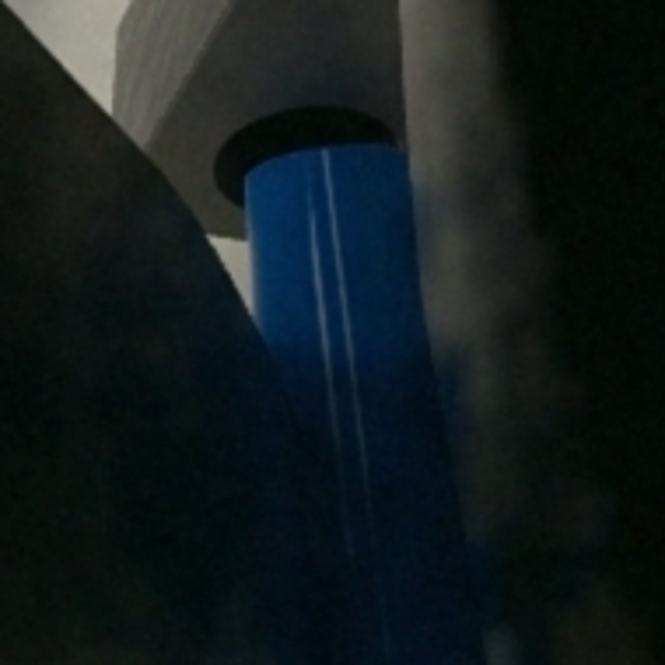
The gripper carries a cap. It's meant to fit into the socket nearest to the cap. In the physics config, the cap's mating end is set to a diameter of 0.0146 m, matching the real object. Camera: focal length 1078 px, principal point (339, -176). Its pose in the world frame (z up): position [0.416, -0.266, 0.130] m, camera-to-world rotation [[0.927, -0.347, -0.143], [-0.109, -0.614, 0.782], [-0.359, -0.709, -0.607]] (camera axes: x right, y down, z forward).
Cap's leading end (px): (327, 168)
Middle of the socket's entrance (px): (308, 165)
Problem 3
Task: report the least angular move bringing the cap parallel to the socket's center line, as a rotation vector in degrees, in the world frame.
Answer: [-17, 0, 6]
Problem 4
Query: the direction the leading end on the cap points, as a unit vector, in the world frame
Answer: [0.11, 0.95, 0.29]
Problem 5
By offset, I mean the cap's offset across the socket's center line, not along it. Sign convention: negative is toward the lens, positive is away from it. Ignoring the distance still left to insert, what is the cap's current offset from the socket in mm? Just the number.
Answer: -2.8
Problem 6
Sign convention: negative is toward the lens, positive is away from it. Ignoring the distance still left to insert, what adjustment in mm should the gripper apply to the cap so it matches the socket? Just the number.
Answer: 2.8
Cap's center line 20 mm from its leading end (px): (354, 436)
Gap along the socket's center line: 2.4 mm
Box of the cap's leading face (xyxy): [244, 141, 409, 192]
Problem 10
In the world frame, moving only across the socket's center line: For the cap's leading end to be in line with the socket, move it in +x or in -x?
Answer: -x
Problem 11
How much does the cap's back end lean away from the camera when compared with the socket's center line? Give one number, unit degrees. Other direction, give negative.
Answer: 18.2
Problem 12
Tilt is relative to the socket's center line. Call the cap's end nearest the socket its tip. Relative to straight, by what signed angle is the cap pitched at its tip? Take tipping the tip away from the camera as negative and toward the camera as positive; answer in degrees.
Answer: +18.2°
